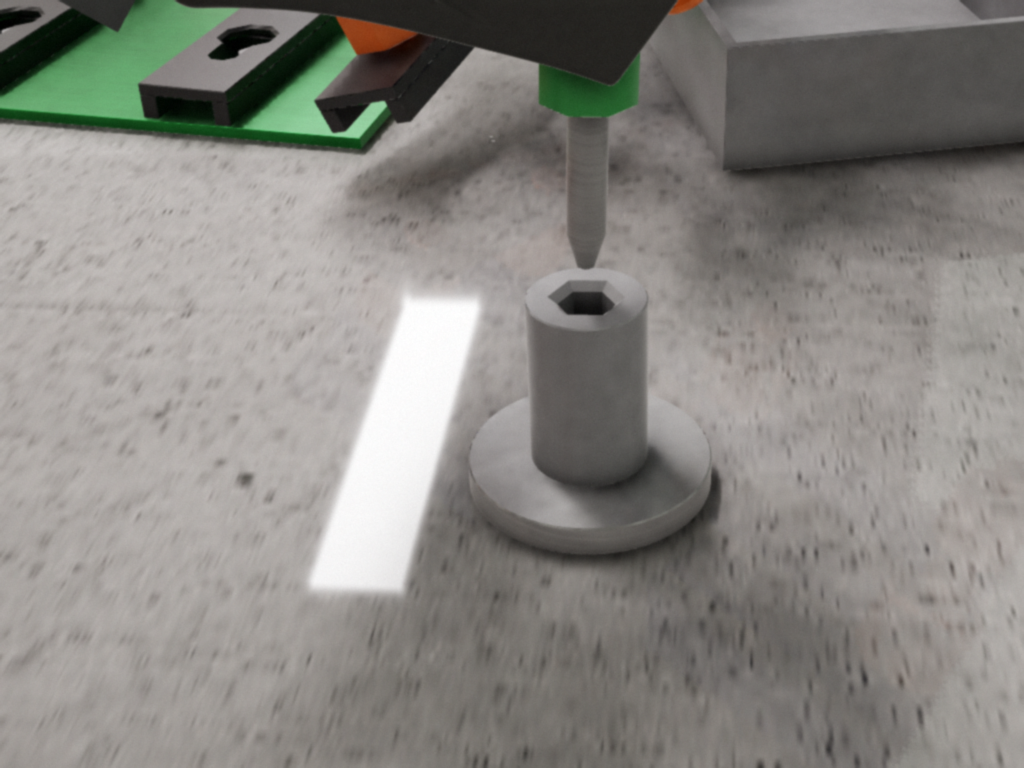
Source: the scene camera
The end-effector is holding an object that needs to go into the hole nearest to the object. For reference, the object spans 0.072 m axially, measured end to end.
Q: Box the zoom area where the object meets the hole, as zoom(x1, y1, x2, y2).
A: zoom(470, 100, 720, 350)
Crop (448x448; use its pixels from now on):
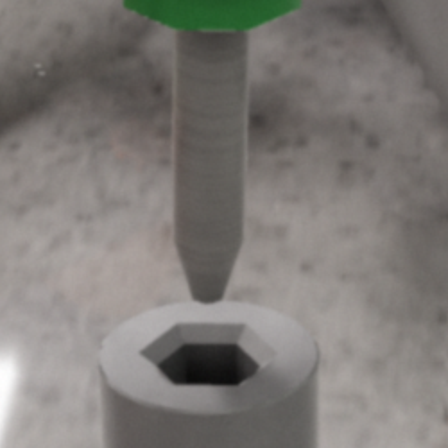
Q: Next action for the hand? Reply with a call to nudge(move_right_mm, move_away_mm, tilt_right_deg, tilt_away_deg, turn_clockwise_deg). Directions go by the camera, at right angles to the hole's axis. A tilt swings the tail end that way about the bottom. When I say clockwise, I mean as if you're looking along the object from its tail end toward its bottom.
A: nudge(-0.1, -0.7, -2, 1, 0)
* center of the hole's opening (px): (207, 353)
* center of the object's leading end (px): (207, 297)
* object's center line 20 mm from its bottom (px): (210, 113)
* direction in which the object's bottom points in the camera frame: [0.01, 0.82, 0.58]
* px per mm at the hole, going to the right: 10.1
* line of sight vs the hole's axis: 60°
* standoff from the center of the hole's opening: 6 mm
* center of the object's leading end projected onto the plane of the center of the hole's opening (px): (208, 350)
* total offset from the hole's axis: 1 mm
